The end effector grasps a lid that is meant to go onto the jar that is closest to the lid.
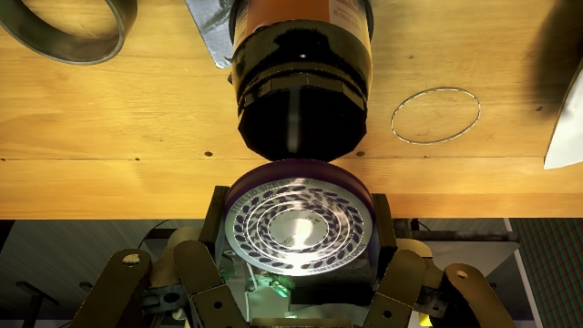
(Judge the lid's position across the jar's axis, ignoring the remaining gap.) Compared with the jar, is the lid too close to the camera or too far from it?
Too far
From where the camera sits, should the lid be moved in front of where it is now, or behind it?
in front
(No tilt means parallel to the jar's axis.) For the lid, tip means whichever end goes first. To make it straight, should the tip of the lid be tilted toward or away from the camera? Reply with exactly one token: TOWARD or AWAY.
TOWARD
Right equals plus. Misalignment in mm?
-2 mm
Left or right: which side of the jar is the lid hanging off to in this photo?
left
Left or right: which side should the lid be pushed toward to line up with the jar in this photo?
right
